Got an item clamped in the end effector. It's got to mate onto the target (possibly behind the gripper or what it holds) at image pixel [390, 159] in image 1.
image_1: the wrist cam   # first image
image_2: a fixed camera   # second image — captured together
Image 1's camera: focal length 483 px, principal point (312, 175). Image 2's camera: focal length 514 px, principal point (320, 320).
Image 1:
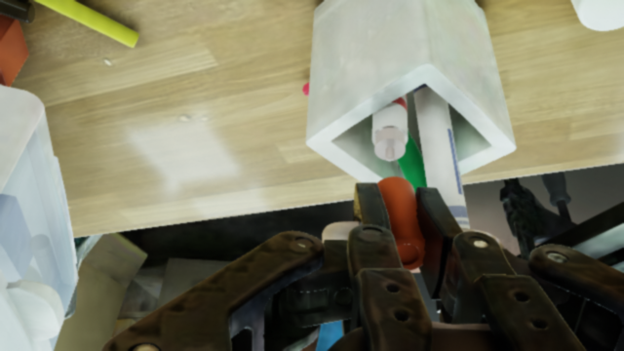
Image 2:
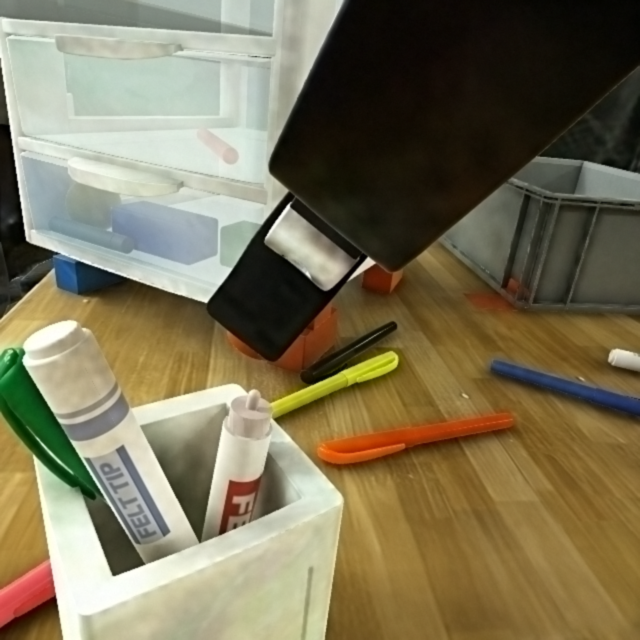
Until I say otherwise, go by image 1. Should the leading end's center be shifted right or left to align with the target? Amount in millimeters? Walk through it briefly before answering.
Leading end at (392, 194), target at (390, 159)
Gap along the axis ≈ 15.8 mm
Pushed straight on, it lands at (390, 160)
Its miss has a component of 0.7 px right
Scale that way ≈ 2.63 px/mm
Offset = 0.7 / 2.63 = 0.3 mm
Answer: Left, 0.3 mm
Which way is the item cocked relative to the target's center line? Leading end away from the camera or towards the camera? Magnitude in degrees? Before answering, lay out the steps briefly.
If it were straight, the item would be seen about 56° from end-on
It's seen about 36° from end-on
Its rear end leans 56 - 36 = 20° towards the camera, so its leading end points away from the camera
Answer: Away, 20 deg
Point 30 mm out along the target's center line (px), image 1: (393, 227)
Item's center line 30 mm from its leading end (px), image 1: (404, 248)
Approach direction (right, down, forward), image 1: [0.05, -0.81, 0.58]
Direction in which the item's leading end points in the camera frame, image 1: [0.02, -0.54, 0.84]
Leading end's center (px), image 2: (255, 341)
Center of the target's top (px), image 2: (254, 391)
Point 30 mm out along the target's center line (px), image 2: (258, 291)
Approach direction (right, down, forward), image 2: [-0.09, 0.91, 0.41]
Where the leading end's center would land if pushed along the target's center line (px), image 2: (253, 391)
